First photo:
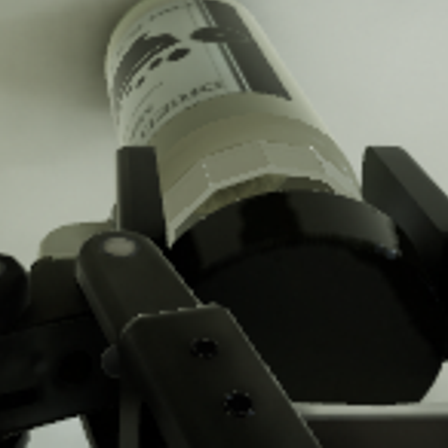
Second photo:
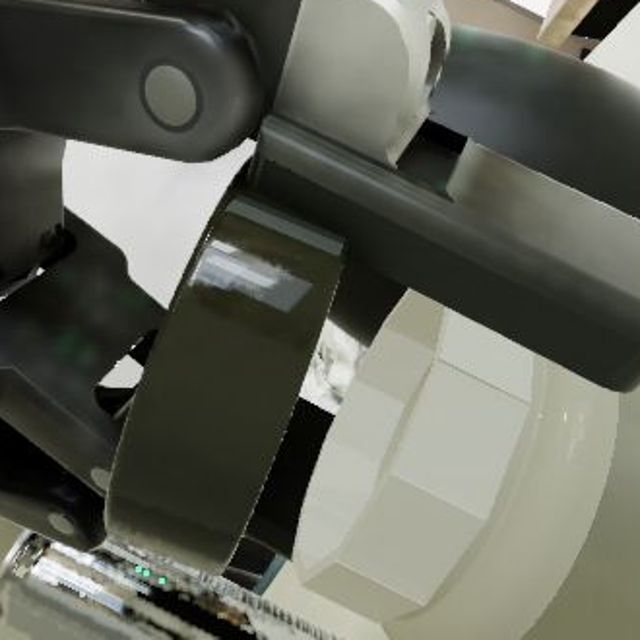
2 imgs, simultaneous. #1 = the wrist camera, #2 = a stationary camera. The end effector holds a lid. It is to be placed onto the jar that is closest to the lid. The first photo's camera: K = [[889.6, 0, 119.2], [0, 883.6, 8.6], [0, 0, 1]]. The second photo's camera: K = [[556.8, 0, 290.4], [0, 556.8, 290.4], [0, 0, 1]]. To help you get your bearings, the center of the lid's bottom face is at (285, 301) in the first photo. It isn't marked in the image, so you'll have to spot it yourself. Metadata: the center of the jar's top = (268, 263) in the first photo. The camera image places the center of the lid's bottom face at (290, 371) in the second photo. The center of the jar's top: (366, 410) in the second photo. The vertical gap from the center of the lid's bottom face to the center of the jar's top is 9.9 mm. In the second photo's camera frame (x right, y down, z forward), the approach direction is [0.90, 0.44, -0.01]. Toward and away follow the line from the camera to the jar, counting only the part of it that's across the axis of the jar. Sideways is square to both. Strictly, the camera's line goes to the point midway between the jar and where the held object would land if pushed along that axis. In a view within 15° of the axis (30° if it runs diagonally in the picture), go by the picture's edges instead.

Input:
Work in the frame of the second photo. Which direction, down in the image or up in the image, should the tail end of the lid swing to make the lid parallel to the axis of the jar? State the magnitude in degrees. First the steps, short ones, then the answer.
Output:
Leading end at (290, 371)
10 mm back along its center line: (209, 340)
If it were straight, that would be at (212, 332)
The difference has a component of 8.8 px down in the image
At about 8.79 px/mm, that's 8.8 / 8.79 = 1.0 mm
Its tail end leans asin(1.0 / 10) = 6° that way, so its leading end points up in the image
Answer: up, 6 degrees

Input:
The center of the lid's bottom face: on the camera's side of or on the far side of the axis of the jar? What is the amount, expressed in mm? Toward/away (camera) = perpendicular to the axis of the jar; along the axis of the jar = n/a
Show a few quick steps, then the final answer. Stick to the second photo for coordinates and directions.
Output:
The second photo: leading end at (290, 371), jar at (366, 410)
The first photo: leading end at (285, 301), jar at (268, 263)
Let g be the gap along the axis, d the offset away from the second photo's camera, and s the offset downward in the second photo
s ≈ -0.2 mm
In the second photo it looks 9.6 mm out along the axis: 0.98 g + 0.2 d = 9.6
In the first photo it looks 6.4 mm out along the axis: 0.63 g - 0.72 d + 0.29 s = 6.4
Solving: g = 9.9 mm, d = -0.3 mm
Answer: camera's side, 0.3 mm

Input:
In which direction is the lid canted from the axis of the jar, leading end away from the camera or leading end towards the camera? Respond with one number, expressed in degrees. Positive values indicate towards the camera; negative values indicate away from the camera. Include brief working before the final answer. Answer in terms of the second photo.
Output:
Leading end at (290, 371)
10 mm back along its center line: (209, 340)
If it were straight, that would be at (212, 332)
The difference has a component of 0.0 px towards the camera
At about 0.88 px/mm, that's 0.0 / 0.88 = 0.0 mm
Its tail end leans asin(0.0 / 10) = 0° that way
Answer: 0
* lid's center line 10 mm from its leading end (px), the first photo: (298, 348)
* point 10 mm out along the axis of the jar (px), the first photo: (283, 301)
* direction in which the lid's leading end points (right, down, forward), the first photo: [-0.02, -0.41, 0.91]
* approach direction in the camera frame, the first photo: [-0.09, -0.35, 0.93]
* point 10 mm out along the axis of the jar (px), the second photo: (288, 371)
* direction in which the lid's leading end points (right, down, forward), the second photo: [0.94, 0.35, 0.01]
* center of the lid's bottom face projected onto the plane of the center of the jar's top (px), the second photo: (367, 409)
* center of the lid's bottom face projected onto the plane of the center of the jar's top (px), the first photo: (270, 264)

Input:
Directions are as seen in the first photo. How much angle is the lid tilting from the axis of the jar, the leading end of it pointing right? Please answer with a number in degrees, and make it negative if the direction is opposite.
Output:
5
